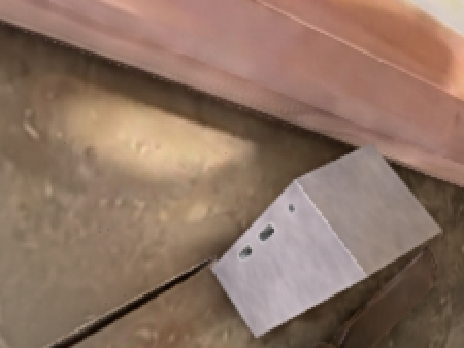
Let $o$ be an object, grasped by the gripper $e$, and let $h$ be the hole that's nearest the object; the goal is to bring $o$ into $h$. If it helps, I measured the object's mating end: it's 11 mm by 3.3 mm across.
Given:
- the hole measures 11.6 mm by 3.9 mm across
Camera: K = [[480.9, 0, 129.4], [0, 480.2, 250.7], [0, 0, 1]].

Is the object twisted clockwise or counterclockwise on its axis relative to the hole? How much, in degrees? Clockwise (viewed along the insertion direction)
Unclear from this view: somewhere between 17° clockwise and 13° counterclockwise. A closer look or another angle would help.

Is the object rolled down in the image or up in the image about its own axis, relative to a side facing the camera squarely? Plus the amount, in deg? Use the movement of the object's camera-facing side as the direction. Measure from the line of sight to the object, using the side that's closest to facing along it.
Hard to tell from this view: probably between 15° up and 15° down. A closer look or another angle would help.

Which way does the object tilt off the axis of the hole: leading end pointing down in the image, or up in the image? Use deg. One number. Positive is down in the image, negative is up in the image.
-1

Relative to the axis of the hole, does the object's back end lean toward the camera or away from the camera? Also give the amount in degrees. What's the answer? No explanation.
Away, 1°
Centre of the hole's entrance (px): (266, 233)
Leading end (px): (216, 258)
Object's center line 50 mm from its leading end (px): (105, 318)
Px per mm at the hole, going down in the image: 2.5
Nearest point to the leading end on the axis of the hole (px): (216, 258)
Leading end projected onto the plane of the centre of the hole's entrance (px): (266, 233)
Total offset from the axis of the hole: 0.1 mm
